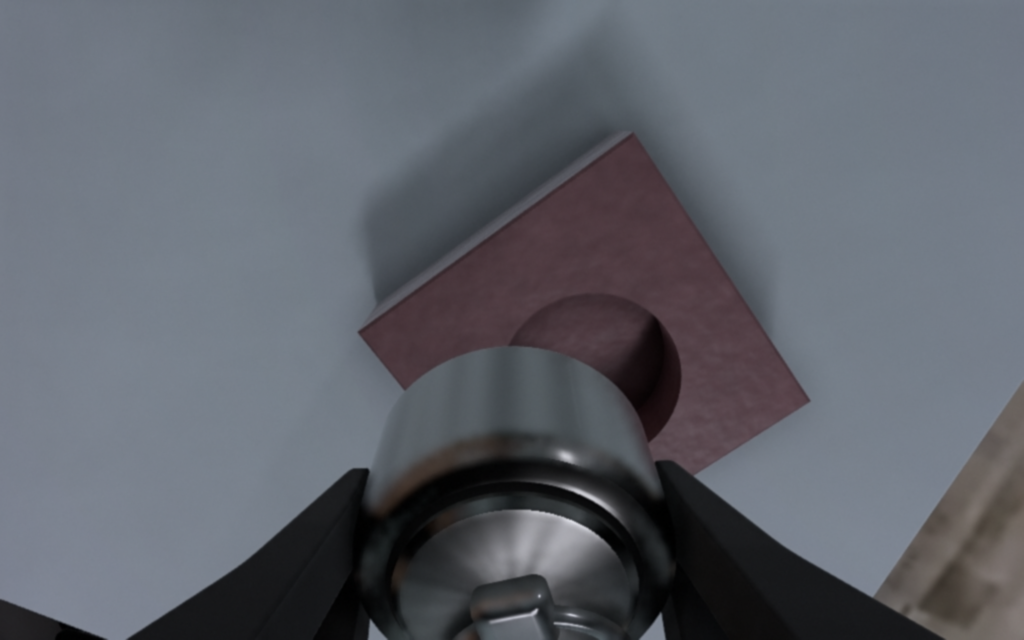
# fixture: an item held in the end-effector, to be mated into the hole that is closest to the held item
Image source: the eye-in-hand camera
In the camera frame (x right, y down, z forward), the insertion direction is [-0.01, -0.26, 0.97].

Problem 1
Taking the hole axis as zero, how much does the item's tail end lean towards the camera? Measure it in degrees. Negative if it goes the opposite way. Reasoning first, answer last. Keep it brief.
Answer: Leading end at (512, 464)
30 mm back along its center line: (515, 604)
If it were straight, that would be at (514, 571)
The difference has a component of 34.0 px farther from the camera
At about 6.92 px/mm, that's 34.0 / 6.92 = 4.9 mm
Its tail end leans asin(4.9 / 30) = 9° that way, so its leading end points closer to the camera
Answer: -9
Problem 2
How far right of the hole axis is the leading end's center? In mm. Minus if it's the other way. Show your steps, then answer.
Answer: Leading end at (512, 464), hole at (590, 381)
Gap along the axis ≈ 61.8 mm
Pushed straight in, it lands at (510, 352)
Its miss has a component of 73.6 px left
Scale that way ≈ 4.05 px/mm
Offset = 73.6 / 4.05 = 18.2 mm
Answer: -18.2
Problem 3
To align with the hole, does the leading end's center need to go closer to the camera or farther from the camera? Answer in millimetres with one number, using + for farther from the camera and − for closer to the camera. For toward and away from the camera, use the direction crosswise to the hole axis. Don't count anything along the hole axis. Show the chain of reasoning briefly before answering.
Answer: Leading end at (512, 464), hole at (590, 381)
Gap along the axis ≈ 61.8 mm
Pushed straight in, it lands at (510, 352)
Its miss has a component of 42.9 px closer to the camera
Scale that way ≈ 3.84 px/mm
Offset = 42.9 / 3.84 = 11.2 mm
Answer: 11.2
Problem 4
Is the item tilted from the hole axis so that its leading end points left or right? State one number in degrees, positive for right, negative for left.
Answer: 1
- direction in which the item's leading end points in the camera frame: [-0.01, -0.41, 0.91]
